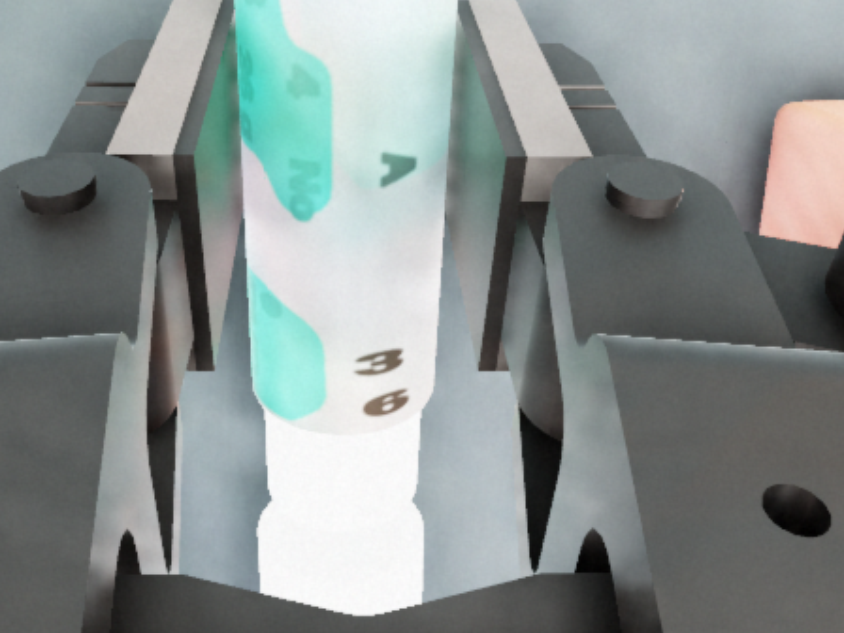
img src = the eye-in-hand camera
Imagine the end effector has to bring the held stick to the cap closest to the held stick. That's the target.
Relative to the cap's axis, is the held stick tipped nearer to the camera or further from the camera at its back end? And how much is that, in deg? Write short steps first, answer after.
If it were straight, the held stick would be seen about 55° from end-on
It's seen about 48° from end-on
Its back end leans 55 - 48 = 7° nearer to the camera, so its leading end points further from the camera
=> Nearer, 7°

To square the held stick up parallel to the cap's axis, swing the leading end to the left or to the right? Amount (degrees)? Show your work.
Leading end at (342, 478)
50 mm back along its center line: (345, 131)
If it were straight, that would be at (337, 116)
The difference has a component of 7.4 px to the right
At about 8.73 px/mm, that's 7.4 / 8.73 = 0.8 mm
Its back end leans asin(0.8 / 50) = 1° that way, so its leading end points to the left
=> Right, 1°

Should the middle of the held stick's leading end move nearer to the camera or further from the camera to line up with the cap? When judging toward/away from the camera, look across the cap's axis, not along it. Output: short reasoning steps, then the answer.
Leading end at (342, 478), cap at (340, 524)
Gap along the axis ≈ 9.2 mm
Pushed straight in, it lands at (343, 534)
Its miss has a component of 10.2 px nearer to the camera
Scale that way ≈ 4.55 px/mm
Offset = 10.2 / 4.55 = 2.2 mm
=> Further
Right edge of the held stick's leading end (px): (416, 478)
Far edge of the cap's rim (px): (340, 481)
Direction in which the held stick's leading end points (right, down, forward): [-0.01, 0.89, 0.45]
